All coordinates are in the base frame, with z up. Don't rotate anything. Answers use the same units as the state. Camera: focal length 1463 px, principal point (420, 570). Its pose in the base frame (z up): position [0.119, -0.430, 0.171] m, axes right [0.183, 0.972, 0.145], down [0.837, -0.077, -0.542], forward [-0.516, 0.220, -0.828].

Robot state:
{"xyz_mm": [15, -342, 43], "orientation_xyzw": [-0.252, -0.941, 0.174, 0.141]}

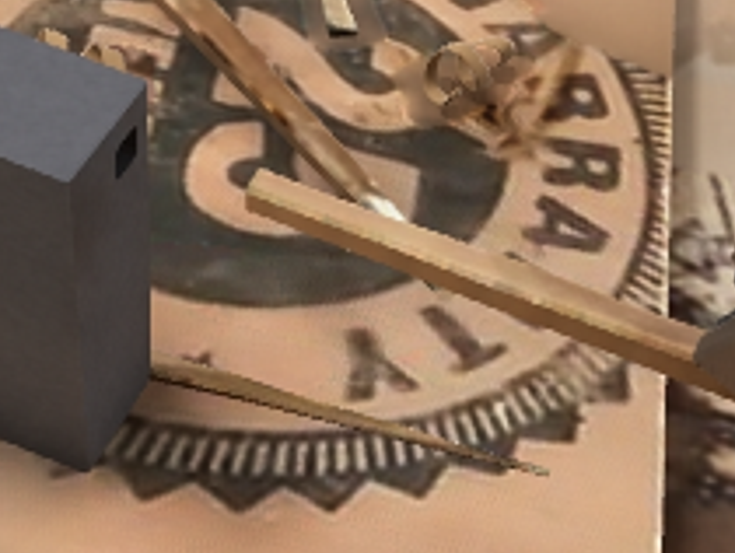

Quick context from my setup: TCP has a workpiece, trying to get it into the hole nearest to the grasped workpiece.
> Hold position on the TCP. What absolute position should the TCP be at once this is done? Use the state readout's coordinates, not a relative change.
[15, -342, 43]
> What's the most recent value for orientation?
[-0.252, -0.941, 0.174, 0.141]
